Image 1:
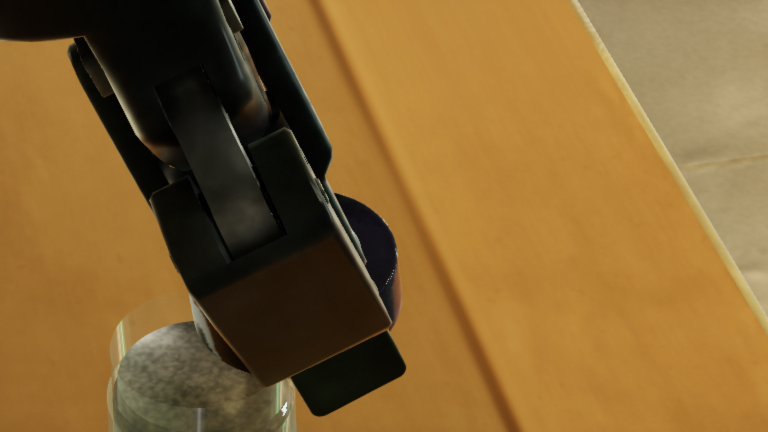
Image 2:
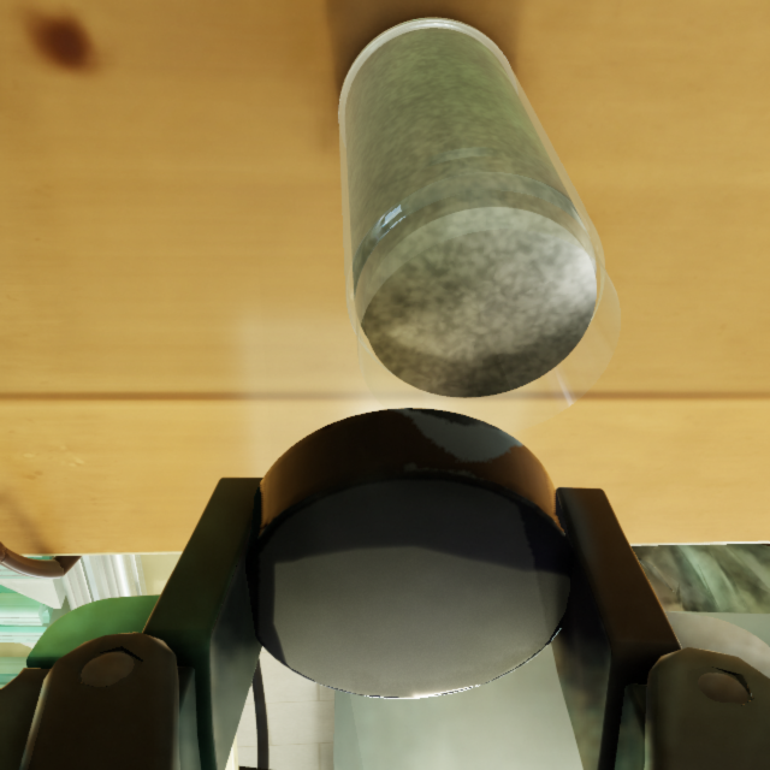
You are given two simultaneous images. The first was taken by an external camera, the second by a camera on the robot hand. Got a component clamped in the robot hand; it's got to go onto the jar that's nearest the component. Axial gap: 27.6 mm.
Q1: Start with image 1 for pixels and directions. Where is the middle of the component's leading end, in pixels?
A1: (297, 302)
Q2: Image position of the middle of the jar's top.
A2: (200, 374)
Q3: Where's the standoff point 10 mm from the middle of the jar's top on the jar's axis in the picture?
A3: (199, 341)
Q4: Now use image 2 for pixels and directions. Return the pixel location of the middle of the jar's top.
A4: (480, 311)
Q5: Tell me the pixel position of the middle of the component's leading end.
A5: (404, 530)
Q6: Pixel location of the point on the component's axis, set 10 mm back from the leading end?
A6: (408, 584)
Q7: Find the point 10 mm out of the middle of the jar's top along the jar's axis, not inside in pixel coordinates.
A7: (490, 351)
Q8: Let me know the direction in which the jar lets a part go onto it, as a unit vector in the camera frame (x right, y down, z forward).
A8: [-0.06, -0.66, 0.75]
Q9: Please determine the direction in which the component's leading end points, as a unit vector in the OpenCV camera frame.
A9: [-0.03, -0.57, 0.82]
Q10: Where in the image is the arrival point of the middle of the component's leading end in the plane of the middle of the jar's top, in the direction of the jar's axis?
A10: (392, 401)
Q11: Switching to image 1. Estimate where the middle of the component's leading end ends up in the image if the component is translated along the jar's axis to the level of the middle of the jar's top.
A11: (297, 398)
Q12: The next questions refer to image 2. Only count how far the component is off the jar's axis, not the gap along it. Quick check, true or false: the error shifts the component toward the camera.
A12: False
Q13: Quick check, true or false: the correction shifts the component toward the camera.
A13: True
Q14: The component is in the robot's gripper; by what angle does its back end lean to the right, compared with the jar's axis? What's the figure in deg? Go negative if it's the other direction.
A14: -1
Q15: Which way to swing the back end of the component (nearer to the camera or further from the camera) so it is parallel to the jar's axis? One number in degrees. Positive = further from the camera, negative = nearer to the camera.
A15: 7
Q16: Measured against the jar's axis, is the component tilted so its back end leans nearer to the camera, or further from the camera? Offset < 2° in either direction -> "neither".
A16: Nearer
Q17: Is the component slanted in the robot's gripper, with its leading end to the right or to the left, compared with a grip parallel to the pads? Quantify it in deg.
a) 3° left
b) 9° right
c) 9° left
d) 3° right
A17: a
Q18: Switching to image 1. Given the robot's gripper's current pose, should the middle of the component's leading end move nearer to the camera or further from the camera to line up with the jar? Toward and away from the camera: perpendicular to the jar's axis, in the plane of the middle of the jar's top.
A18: Further
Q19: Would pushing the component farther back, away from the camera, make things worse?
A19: No
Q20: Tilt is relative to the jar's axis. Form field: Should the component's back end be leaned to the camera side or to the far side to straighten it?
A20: The back end should be leaned 4° to the far side.
